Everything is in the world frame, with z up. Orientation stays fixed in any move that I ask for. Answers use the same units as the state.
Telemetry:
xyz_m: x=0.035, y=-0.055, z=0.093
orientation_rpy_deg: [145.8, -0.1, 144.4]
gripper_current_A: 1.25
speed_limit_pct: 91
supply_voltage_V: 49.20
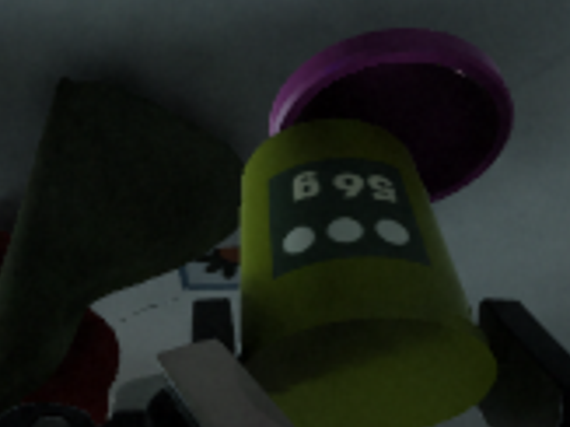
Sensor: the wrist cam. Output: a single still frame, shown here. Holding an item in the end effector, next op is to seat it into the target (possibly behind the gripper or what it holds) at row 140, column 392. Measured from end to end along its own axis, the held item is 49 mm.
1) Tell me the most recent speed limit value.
91%
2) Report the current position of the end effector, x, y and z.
x=0.035, y=-0.055, z=0.093
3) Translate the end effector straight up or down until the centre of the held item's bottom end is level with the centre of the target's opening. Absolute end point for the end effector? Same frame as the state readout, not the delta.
x=0.035, y=-0.055, z=0.092
